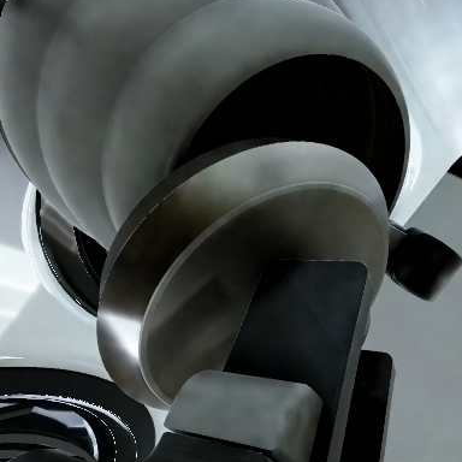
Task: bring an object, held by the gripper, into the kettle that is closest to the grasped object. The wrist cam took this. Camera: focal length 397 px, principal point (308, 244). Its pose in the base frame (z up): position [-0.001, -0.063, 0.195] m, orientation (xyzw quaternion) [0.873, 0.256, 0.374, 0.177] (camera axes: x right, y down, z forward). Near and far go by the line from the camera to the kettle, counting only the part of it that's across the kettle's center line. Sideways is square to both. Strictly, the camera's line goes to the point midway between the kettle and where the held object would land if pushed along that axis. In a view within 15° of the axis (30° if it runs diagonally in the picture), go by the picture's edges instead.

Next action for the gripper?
Shift the object 25.7 mm toward the top of the picture. Then slide it straight in.

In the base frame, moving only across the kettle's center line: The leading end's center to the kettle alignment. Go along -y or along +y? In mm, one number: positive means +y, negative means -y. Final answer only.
25.1

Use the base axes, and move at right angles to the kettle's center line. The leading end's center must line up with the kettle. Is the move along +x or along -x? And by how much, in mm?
+x, 5.4 mm

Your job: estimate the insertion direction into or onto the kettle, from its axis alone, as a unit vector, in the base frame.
[0.00, 0.00, -1.00]

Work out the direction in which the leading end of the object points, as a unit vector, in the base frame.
[0.01, 0.00, -1.00]

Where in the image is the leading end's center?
(252, 272)

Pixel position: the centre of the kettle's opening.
(304, 199)

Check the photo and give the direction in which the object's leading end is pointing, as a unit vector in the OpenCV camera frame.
[-0.55, -0.50, 0.66]

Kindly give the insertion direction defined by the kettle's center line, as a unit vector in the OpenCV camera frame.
[-0.56, -0.50, 0.66]

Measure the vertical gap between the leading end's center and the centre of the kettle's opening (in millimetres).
5.5 mm

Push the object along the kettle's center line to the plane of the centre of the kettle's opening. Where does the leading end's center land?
(243, 262)
